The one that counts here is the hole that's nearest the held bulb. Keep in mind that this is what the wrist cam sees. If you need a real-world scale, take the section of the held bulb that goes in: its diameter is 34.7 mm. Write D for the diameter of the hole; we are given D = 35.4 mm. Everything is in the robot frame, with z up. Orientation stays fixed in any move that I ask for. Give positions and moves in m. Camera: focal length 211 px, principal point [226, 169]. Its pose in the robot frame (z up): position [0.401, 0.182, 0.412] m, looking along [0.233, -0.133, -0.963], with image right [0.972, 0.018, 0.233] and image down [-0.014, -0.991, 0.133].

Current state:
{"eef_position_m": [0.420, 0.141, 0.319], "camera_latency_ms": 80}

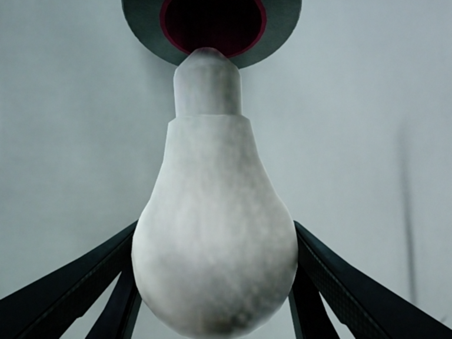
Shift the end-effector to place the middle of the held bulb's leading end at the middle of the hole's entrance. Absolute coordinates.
[0.423, 0.150, 0.319]
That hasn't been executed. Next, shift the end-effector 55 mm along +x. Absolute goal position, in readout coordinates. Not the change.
[0.475, 0.141, 0.319]
